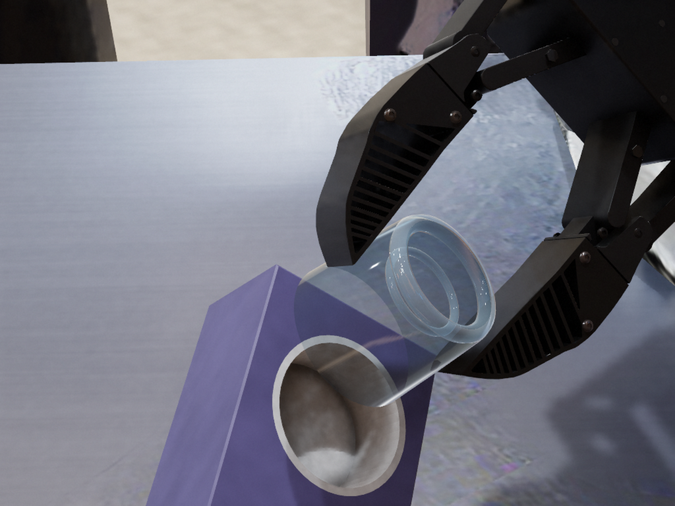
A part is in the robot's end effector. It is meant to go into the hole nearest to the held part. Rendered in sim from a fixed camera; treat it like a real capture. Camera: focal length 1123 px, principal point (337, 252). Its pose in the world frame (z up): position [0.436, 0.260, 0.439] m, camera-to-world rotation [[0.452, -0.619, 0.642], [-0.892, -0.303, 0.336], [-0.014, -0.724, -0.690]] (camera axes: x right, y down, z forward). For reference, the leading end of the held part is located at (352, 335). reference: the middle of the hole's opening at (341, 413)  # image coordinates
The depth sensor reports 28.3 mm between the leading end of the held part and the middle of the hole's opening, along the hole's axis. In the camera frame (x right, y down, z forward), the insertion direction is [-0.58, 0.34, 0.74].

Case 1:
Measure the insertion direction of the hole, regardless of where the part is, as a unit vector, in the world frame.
[0.00, 0.66, -0.75]
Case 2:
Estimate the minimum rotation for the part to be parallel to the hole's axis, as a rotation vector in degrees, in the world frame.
[0, -9, -8]
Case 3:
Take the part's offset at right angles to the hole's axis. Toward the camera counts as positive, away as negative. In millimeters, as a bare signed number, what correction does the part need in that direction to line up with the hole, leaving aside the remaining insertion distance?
-5.3
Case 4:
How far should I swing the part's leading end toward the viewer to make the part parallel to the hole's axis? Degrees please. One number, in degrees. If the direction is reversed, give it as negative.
-11
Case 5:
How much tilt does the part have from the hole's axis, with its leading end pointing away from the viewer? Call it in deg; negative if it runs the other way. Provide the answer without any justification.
-11
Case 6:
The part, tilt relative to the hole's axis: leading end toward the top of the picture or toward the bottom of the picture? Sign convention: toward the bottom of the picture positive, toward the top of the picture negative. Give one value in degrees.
6
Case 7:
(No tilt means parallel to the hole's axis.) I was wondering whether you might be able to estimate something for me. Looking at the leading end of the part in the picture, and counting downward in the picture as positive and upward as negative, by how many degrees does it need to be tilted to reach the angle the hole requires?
-6°
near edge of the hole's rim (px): (287, 439)
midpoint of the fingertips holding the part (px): (383, 328)
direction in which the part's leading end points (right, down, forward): [-0.66, 0.47, 0.59]
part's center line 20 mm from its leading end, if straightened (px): (390, 316)
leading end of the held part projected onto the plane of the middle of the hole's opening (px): (304, 359)
